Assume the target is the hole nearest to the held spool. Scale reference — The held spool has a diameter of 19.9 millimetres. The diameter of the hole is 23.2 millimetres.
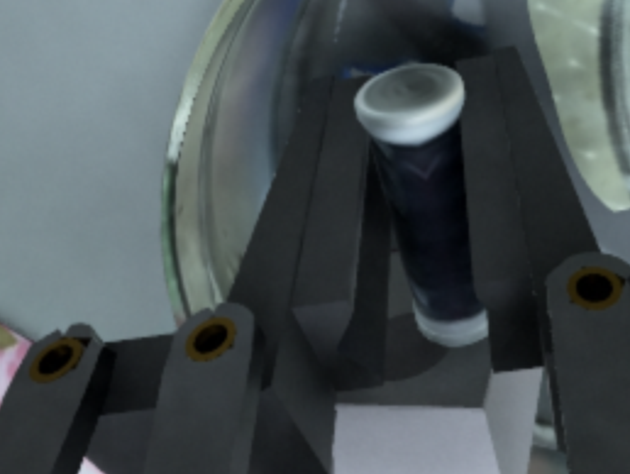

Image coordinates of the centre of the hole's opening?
[403, 344]

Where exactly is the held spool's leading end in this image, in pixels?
[459, 311]

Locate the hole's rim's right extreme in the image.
[452, 329]

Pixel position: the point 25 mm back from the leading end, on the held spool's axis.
[440, 229]

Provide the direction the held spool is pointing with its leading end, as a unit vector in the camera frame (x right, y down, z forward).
[0.17, 0.81, 0.57]

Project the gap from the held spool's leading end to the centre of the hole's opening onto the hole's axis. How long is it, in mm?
5 mm

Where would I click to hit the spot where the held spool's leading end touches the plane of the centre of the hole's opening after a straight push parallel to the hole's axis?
[463, 328]

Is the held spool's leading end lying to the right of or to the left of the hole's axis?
Right

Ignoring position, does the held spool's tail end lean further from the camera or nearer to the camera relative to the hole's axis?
Nearer

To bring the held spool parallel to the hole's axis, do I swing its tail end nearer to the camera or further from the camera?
Further

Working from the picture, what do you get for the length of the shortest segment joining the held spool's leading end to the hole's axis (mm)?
14
